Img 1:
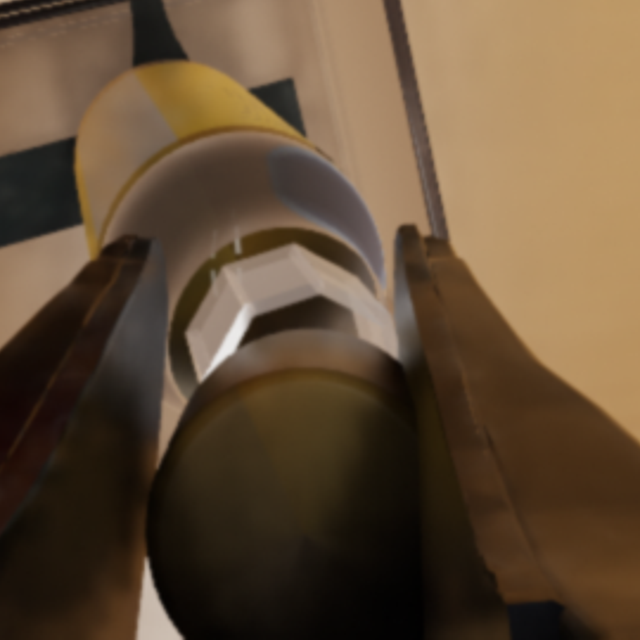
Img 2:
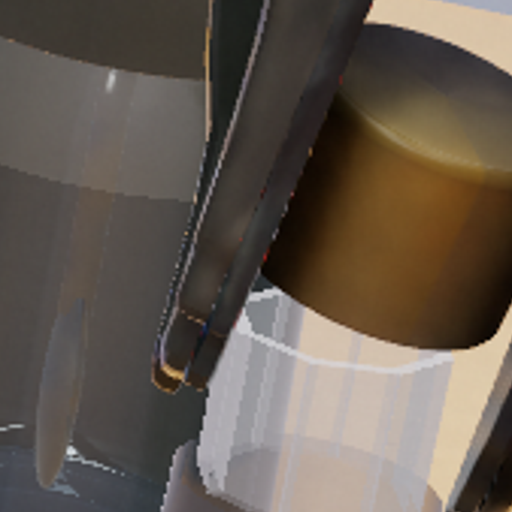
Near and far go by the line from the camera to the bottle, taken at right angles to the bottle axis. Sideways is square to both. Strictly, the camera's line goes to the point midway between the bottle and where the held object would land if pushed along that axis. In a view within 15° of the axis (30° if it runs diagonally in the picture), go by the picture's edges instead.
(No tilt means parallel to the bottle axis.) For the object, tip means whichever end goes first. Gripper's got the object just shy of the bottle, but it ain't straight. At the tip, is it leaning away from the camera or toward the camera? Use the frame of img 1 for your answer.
Away

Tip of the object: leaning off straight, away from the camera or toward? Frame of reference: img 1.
Away

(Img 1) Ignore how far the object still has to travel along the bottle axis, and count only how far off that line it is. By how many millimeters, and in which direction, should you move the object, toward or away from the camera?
6 mm toward the camera

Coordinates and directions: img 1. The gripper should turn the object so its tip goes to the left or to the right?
So the tip goes to the left.

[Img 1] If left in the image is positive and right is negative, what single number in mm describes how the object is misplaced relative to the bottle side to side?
+4 mm

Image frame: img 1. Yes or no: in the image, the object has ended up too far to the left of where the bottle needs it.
Yes

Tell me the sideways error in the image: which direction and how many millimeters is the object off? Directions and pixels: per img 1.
Left, 4 mm
